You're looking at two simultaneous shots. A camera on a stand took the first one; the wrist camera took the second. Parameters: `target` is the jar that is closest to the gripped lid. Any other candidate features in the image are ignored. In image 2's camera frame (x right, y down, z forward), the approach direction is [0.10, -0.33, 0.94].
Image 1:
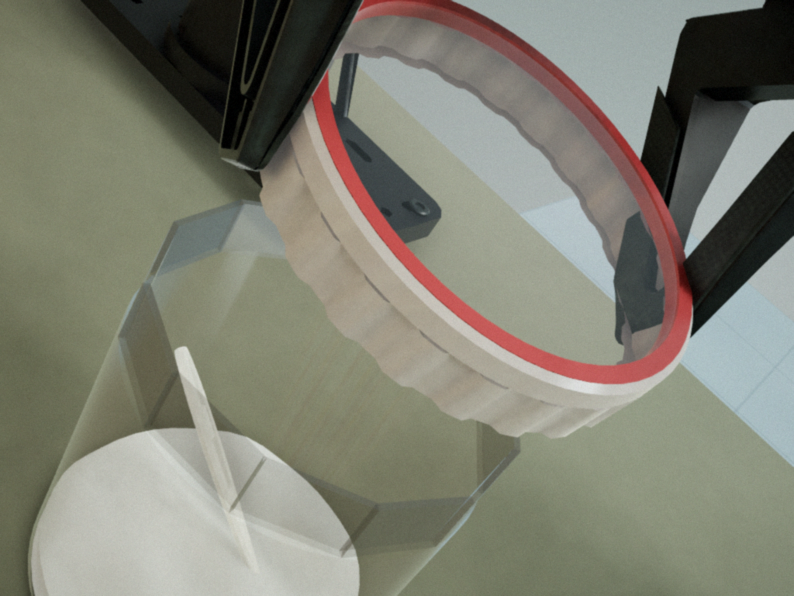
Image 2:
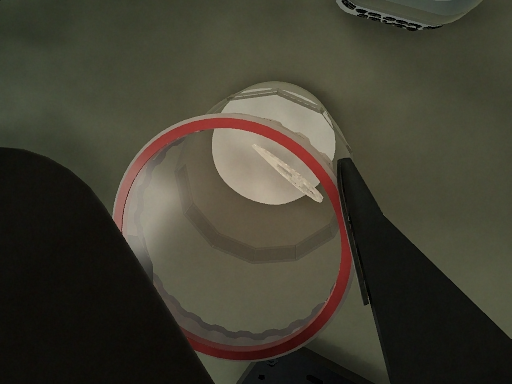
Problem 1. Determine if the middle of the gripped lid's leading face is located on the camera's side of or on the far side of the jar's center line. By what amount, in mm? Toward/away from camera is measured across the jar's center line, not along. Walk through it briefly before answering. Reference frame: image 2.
Image 2: leading end at [237, 232], jar at [263, 184]
Image 1: leading end at [463, 222], jar at [347, 336]
Let g be the gap along the axis, d the offset away from image 2's camera, and s the offset to the right in image 2
s ≈ -4.6 mm
In image 2 it looks 19.5 mm out along the axis: 0.33 g + 0.94 d + 0.04 s = 19.5
In image 1 it looks 29.2 mm out along the axis: 0.81 g + 0.58 d + 0.09 s = 29.2
Solving: g = 28.8 mm, d = 10.8 mm
Answer: 10.8 mm to the far side
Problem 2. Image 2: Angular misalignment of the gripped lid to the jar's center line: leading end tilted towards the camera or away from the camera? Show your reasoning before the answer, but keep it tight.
Leading end at [237, 232]
10 mm back along its center line: [229, 239]
If it were straight, that would be at [233, 244]
The difference has a component of 3.1 px towards the camera
At about 2.54 px/mm, that's 3.1 / 2.54 = 1.2 mm
Its rear end leans asin(1.2 / 10) = 7° that way, so its leading end points away from the camera
Answer: away
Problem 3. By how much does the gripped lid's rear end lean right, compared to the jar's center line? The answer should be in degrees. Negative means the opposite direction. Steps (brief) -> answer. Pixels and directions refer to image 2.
Leading end at [237, 232]
10 mm back along its center line: [229, 239]
If it were straight, that would be at [233, 244]
The difference has a component of 5.5 px left
At about 2.87 px/mm, that's 5.5 / 2.87 = 1.9 mm
Its rear end leans asin(1.9 / 10) = 11° that way, so its leading end points right
Answer: -11
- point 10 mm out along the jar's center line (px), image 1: [371, 300]
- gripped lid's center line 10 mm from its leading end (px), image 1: [497, 190]
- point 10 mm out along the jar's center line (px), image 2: [261, 192]
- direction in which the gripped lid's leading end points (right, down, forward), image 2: [0.25, -0.16, 0.96]
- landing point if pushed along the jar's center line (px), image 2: [246, 204]
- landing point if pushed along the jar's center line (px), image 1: [389, 329]
